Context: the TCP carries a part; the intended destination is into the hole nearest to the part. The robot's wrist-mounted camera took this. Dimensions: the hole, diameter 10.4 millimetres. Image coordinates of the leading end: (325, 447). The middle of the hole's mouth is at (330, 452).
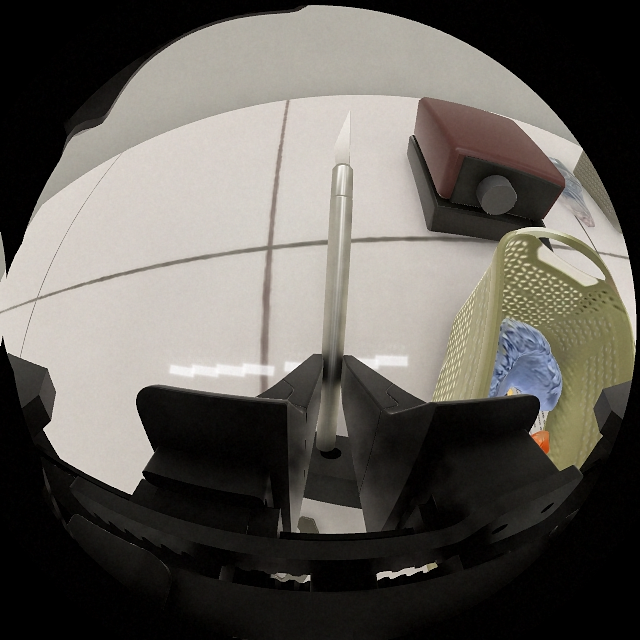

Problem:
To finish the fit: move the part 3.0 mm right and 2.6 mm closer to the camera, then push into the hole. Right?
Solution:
Yes. It's already straight, so go ahead.

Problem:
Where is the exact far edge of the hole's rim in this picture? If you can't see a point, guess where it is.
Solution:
(331, 446)

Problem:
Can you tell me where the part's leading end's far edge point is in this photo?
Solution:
(325, 441)

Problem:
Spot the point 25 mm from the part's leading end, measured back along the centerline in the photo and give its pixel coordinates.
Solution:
(328, 404)

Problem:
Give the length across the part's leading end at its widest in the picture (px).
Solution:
19

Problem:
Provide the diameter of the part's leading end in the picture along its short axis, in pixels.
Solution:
11

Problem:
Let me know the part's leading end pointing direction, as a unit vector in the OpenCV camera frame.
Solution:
[-0.05, 0.98, 0.16]

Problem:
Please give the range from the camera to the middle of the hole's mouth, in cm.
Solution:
13.2 cm

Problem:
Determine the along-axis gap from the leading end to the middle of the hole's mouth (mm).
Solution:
1.4

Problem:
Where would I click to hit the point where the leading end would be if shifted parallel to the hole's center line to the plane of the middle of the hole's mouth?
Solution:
(325, 449)

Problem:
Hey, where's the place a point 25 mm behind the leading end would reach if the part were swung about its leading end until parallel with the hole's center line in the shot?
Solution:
(329, 403)

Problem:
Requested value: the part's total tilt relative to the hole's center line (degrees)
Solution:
1.3
